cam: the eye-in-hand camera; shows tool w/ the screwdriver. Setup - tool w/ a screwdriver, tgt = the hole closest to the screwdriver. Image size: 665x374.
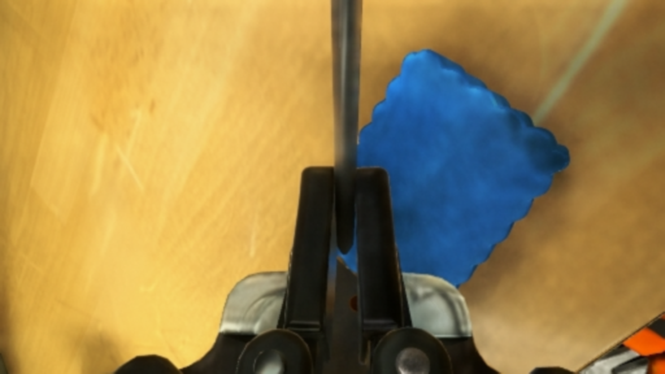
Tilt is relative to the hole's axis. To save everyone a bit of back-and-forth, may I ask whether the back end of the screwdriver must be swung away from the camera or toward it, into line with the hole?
Away
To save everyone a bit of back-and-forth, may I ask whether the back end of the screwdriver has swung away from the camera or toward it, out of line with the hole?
Toward
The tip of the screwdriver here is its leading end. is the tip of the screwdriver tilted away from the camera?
yes
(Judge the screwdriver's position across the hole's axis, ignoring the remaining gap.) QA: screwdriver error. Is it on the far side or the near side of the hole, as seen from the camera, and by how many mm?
Near side, 4 mm
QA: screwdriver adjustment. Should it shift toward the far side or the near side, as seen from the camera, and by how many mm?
Far side, 4 mm
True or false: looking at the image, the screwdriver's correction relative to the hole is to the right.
True
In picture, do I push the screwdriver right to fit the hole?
Yes
